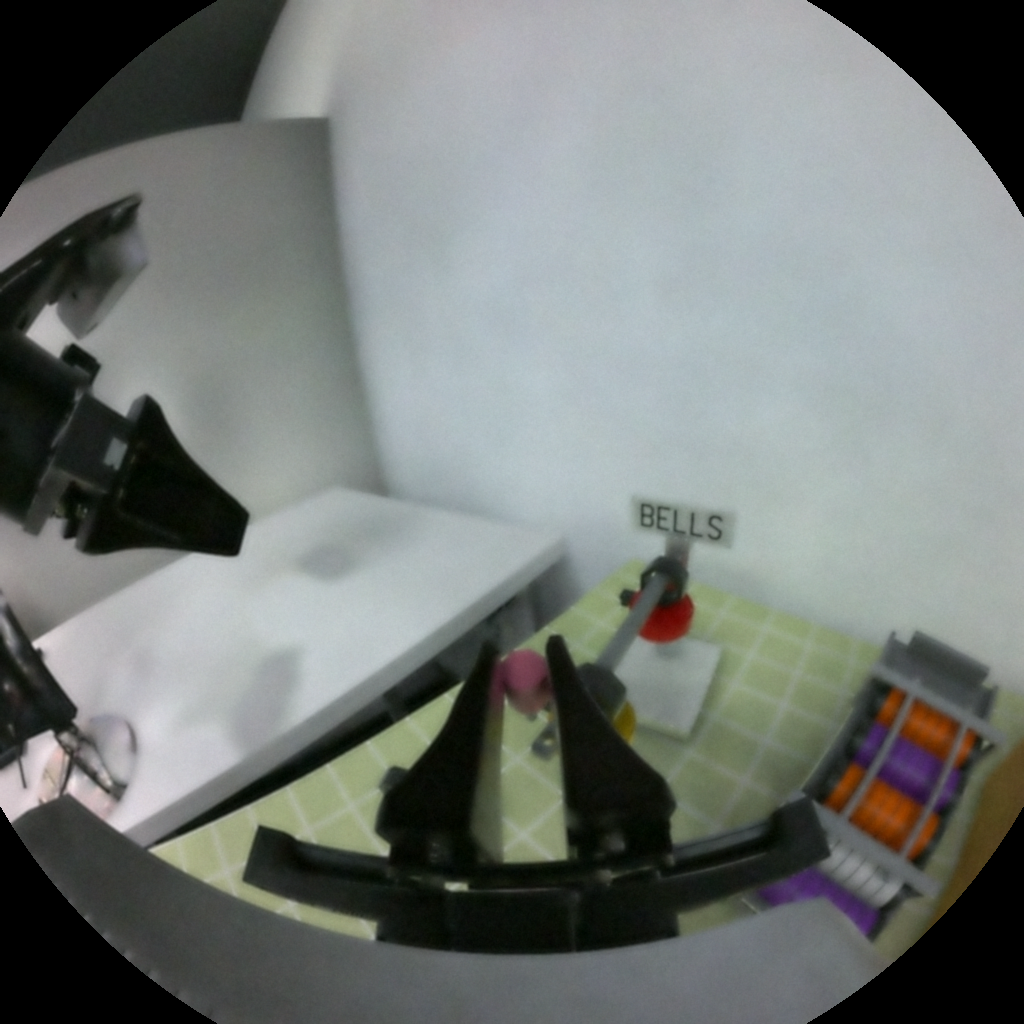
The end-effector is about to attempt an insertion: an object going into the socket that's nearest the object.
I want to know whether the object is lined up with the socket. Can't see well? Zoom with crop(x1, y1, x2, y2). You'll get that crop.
crop(470, 640, 600, 770)
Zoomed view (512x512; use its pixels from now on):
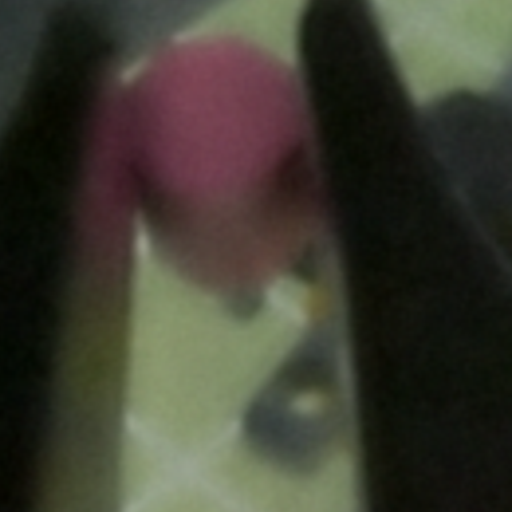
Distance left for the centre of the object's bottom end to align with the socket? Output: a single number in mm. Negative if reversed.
-5.6
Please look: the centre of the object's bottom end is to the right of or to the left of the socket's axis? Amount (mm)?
left, 5.6 mm
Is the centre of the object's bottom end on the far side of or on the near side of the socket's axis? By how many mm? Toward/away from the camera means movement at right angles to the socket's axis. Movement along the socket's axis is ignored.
far side, 8.9 mm
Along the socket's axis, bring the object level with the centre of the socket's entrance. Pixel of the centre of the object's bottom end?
(247, 328)
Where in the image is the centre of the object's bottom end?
(245, 314)
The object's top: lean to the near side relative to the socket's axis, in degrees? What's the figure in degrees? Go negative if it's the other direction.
+15
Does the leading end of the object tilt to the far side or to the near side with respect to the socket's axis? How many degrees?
far side, 15°
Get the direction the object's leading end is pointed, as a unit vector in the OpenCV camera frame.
[0.10, 0.77, 0.63]
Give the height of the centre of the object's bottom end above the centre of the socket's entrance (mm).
2.7 mm
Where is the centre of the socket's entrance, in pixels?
(309, 386)
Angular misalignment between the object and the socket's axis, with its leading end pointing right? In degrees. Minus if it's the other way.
0
